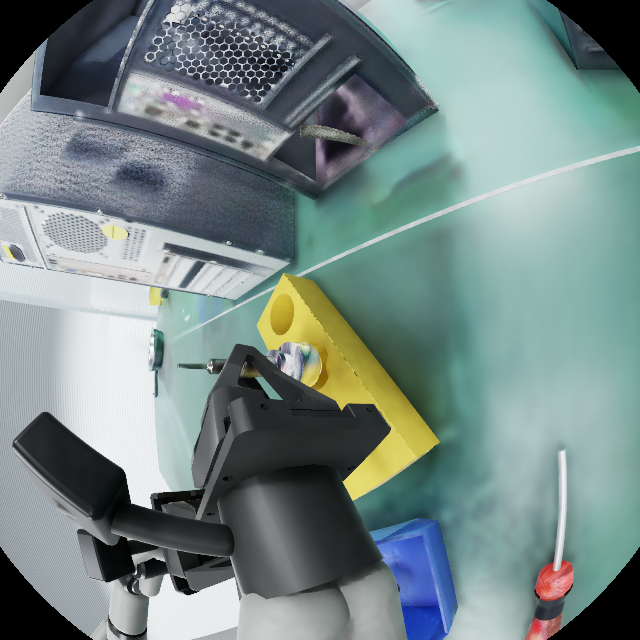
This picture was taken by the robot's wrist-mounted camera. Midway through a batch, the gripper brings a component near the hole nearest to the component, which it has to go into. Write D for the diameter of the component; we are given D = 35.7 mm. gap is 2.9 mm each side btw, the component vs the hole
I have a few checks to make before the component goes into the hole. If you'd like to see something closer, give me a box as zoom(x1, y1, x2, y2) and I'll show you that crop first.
zoom(140, 240, 360, 460)
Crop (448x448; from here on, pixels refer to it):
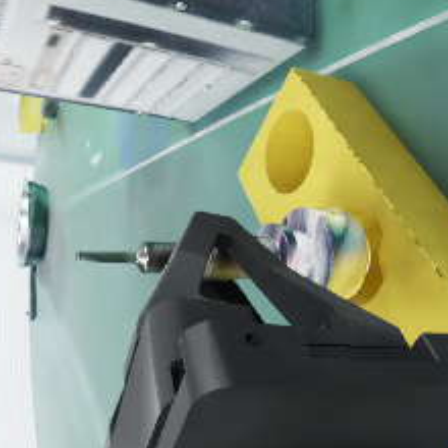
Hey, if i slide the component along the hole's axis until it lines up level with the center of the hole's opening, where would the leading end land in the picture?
(357, 254)
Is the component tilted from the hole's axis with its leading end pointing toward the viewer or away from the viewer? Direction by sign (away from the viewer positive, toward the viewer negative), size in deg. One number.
1
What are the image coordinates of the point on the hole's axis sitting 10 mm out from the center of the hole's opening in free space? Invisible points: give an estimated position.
(332, 256)
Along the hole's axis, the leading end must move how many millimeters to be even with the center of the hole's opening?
5.0 mm
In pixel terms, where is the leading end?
(348, 254)
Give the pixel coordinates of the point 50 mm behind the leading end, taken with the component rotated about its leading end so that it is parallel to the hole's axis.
(236, 253)
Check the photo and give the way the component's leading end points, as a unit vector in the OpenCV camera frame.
[0.72, 0.09, 0.69]
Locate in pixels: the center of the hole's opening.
(351, 256)
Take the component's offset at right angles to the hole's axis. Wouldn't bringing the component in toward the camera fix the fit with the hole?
No
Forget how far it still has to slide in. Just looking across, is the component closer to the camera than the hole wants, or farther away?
closer
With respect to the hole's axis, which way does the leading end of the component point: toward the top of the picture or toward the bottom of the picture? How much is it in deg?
up, 1 degree
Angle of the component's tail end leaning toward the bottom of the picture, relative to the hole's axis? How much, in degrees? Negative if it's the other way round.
1
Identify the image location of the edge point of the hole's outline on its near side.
(387, 256)
